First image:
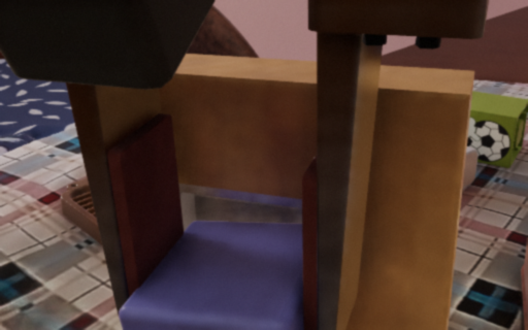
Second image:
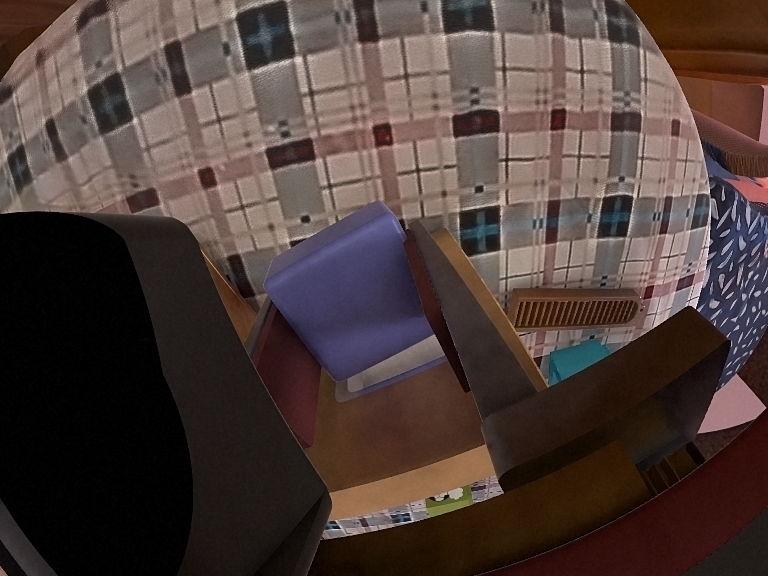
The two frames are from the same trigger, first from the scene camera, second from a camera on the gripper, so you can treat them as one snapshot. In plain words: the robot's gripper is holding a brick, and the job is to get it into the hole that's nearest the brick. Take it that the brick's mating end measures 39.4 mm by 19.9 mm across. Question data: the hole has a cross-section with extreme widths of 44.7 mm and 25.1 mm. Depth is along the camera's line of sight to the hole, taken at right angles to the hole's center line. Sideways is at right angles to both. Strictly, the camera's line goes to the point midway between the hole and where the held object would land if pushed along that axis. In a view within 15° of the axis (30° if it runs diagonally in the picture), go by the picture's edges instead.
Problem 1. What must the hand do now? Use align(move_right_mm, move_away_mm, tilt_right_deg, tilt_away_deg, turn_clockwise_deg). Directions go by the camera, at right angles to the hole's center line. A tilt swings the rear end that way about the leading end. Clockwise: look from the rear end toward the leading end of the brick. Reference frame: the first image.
align(-4.0, 3.3, -1, -2, 7)
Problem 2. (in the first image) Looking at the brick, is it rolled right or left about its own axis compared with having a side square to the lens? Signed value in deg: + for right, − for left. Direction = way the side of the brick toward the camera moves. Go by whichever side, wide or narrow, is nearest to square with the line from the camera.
-35
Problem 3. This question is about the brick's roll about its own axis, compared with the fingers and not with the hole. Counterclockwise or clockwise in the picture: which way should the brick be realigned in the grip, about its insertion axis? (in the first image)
clockwise
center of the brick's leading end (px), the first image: [266, 252]
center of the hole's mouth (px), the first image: [253, 243]
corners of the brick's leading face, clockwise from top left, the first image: [191, 217], [333, 221], [343, 287], [206, 278]
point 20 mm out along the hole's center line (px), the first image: [225, 284]
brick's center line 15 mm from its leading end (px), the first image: [245, 286]
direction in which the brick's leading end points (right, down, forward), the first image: [0.33, -0.43, 0.84]
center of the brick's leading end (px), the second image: [387, 341]
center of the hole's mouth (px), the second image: [406, 342]
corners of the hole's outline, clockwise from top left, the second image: [347, 344], [459, 295], [480, 339], [347, 394]
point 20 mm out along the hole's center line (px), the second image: [379, 297]
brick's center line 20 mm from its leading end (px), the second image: [357, 293]
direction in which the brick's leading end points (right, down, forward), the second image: [0.44, 0.78, 0.45]
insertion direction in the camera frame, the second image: [0.44, 0.76, 0.48]
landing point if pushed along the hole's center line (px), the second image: [392, 350]
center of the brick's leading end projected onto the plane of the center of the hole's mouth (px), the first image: [271, 243]
